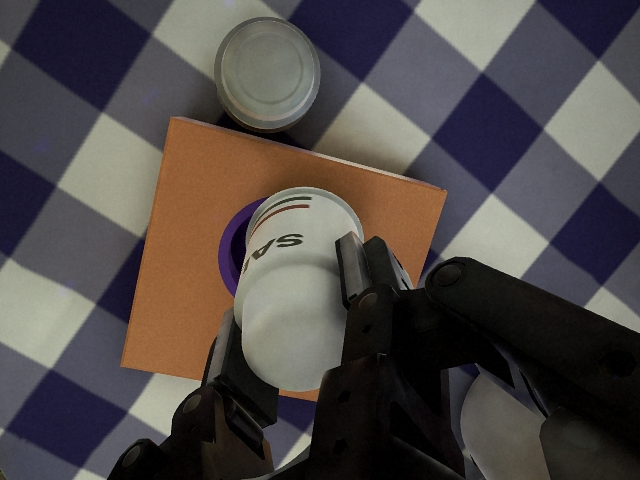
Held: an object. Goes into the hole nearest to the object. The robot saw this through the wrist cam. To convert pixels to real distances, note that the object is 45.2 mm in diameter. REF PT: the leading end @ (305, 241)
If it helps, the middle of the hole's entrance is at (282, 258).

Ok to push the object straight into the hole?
Not yet. Swing the object's back end 6.8° right and 9.2° up in the image, pivoting on its leading end. Move the object 7.9 mm left and 12.2 mm down in the image. Then guide it straight in.
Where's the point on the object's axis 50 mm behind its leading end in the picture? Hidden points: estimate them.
(300, 309)
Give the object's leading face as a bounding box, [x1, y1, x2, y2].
[246, 186, 363, 292]
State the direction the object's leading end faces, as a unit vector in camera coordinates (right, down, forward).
[0.00, -0.40, 0.92]
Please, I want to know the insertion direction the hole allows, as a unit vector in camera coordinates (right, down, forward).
[-0.12, -0.24, 0.96]
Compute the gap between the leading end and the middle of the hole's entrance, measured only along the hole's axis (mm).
20.7 mm
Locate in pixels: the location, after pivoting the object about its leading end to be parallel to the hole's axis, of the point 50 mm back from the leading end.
(320, 284)
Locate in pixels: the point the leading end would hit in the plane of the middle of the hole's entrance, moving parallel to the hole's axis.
(300, 229)
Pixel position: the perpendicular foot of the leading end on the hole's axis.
(285, 272)
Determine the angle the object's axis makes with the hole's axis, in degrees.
11.5°
